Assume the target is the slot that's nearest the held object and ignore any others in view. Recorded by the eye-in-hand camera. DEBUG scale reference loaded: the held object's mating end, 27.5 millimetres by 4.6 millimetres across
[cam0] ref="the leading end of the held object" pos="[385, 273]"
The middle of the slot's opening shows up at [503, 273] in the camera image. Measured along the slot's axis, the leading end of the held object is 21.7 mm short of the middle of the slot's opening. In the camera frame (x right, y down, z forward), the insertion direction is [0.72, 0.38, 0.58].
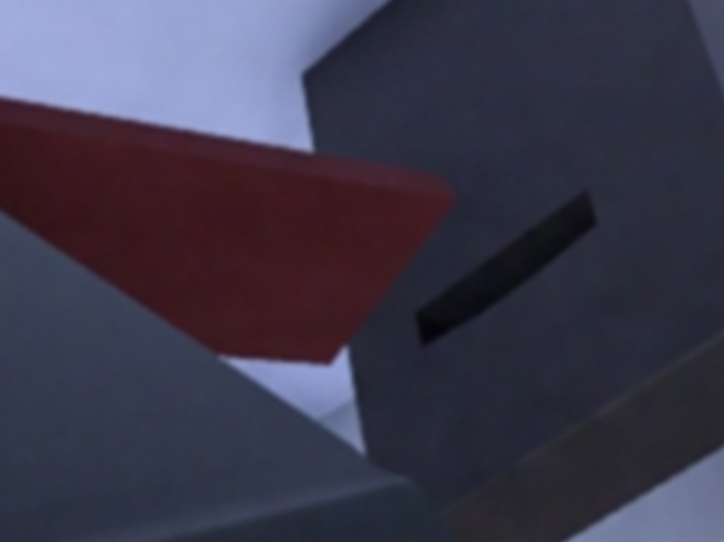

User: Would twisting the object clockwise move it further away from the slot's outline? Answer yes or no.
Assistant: No
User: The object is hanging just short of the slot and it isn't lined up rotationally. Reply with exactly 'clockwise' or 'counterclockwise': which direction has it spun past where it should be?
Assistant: counterclockwise
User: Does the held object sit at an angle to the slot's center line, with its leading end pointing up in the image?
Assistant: yes
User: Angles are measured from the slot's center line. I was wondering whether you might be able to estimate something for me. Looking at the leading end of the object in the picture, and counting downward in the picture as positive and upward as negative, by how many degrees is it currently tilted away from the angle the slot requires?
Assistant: -15°
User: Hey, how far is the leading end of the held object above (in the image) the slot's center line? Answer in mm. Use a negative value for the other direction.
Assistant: -6
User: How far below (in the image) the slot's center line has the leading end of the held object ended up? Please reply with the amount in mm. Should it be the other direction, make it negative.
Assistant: +6
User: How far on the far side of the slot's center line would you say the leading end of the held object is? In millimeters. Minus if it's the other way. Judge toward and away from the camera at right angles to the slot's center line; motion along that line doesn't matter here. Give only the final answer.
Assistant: -7
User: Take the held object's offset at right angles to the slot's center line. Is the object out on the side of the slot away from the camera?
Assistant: No
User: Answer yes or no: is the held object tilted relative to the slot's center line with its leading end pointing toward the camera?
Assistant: no
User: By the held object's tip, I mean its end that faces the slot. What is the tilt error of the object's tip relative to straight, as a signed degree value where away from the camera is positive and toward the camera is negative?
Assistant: +5°
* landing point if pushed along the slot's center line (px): [512, 336]
